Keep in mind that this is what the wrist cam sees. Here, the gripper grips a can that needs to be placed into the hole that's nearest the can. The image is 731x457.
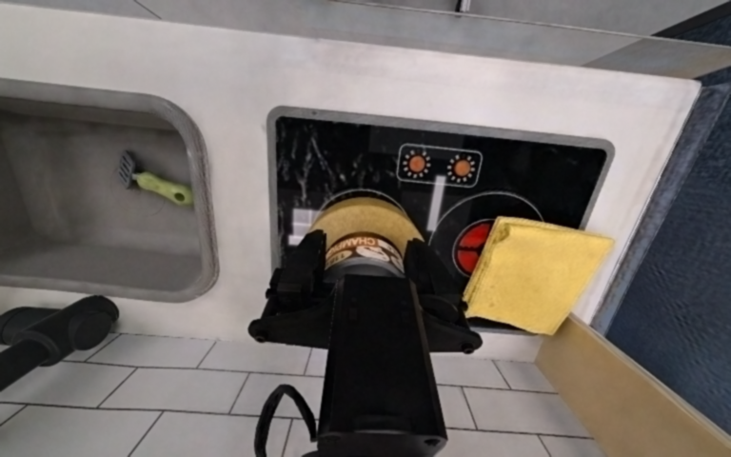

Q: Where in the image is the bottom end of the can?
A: (362, 273)
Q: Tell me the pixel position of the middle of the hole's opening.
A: (363, 270)
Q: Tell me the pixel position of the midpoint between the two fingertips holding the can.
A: (366, 244)
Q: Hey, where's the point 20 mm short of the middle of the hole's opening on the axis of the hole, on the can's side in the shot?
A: (363, 283)
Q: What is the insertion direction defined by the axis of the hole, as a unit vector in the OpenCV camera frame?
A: [0.00, -0.31, 0.95]
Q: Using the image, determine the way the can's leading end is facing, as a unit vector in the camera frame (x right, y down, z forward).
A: [-0.02, -0.44, 0.90]
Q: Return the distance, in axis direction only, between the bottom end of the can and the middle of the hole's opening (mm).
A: 5.8 mm
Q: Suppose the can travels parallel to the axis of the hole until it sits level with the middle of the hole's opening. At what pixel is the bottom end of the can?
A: (362, 269)
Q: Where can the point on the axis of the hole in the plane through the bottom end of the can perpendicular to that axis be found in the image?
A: (363, 274)
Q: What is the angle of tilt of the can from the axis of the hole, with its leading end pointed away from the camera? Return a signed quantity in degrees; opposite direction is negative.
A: -8
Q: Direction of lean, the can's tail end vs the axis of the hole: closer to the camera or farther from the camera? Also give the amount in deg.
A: Farther, 8°
